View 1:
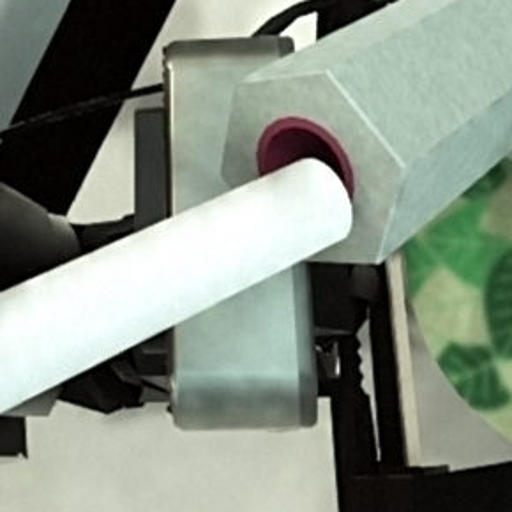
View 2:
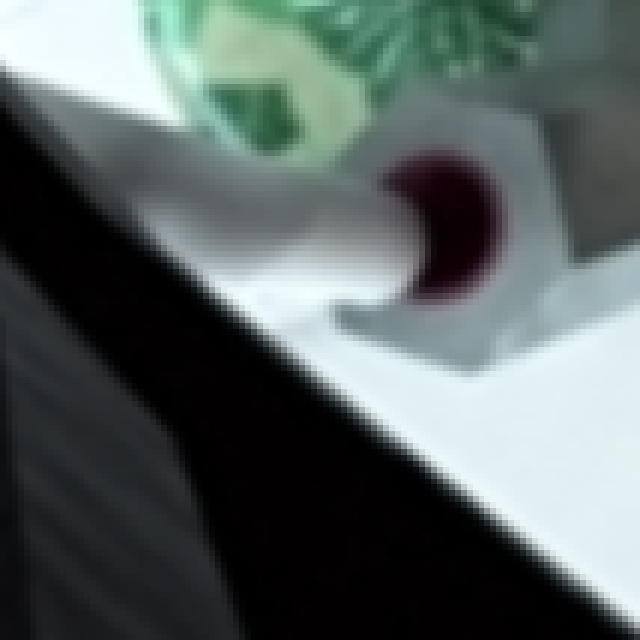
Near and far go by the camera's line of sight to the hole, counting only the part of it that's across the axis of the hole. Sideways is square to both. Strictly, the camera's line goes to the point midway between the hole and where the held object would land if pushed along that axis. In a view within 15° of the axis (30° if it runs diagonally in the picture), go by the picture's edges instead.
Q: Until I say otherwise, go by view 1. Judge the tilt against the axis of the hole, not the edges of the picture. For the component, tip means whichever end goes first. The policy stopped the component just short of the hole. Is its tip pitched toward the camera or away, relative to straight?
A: Its tip is pitched toward the camera.
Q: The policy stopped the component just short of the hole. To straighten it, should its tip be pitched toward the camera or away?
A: Its tip should be pitched away from the camera.
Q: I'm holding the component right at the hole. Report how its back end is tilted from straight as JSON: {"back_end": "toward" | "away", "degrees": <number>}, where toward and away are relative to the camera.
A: {"back_end": "away", "degrees": 13}
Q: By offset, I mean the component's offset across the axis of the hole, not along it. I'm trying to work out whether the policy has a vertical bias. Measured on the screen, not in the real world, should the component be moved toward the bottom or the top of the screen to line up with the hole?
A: Top
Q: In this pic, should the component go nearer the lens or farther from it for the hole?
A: Farther
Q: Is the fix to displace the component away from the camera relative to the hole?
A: Yes
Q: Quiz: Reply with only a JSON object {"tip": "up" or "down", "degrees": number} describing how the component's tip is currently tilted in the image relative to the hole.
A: {"tip": "down", "degrees": 8}
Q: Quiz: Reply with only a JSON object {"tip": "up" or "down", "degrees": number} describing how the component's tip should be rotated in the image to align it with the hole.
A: {"tip": "up", "degrees": 8}
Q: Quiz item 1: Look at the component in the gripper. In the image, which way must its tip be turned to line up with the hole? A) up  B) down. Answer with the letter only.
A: A
